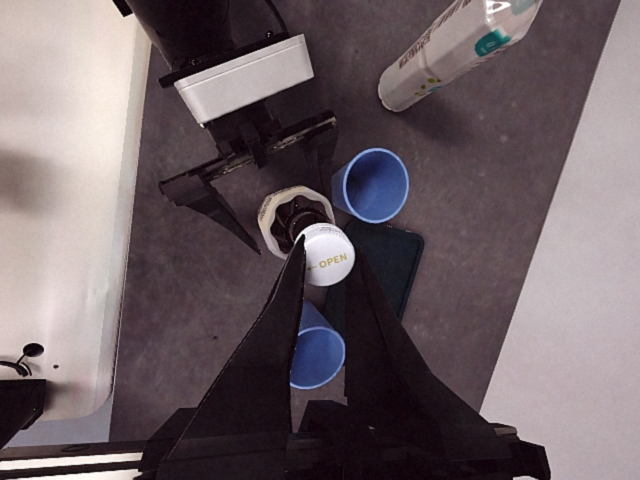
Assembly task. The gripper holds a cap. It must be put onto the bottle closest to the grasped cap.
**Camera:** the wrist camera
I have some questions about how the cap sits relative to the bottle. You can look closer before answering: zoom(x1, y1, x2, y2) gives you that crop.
zoom(280, 190, 380, 290)
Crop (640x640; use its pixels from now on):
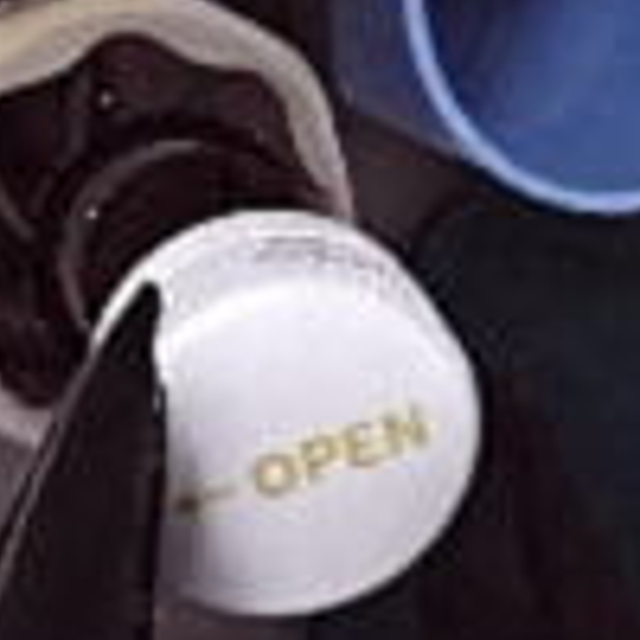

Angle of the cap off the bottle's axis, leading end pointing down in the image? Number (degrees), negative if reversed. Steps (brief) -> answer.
Leading end at (261, 373)
10 mm back along its center line: (285, 429)
If it were straight, that would be at (296, 400)
The difference has a component of 29.7 px down in the image
At about 12.23 px/mm, that's 29.7 / 12.23 = 2.4 mm
Its back end leans asin(2.4 / 10) = 14° that way, so its leading end points up in the image
Answer: -14

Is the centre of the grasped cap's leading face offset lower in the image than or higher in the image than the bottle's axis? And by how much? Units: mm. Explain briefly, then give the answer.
Leading end at (261, 373), bottle at (205, 276)
Gap along the axis ≈ 17.6 mm
Pushed straight on, it lands at (211, 335)
Its miss has a component of 59.0 px down in the image
Scale that way ≈ 10.12 px/mm
Offset = 59.0 / 10.12 = 5.8 mm
Answer: Lower, 5.8 mm

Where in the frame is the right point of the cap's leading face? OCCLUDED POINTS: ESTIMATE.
(428, 369)

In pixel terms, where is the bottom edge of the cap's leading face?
(253, 521)

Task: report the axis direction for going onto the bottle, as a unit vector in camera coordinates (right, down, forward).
[-0.27, -0.18, 0.95]

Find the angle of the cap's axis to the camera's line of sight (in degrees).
29°
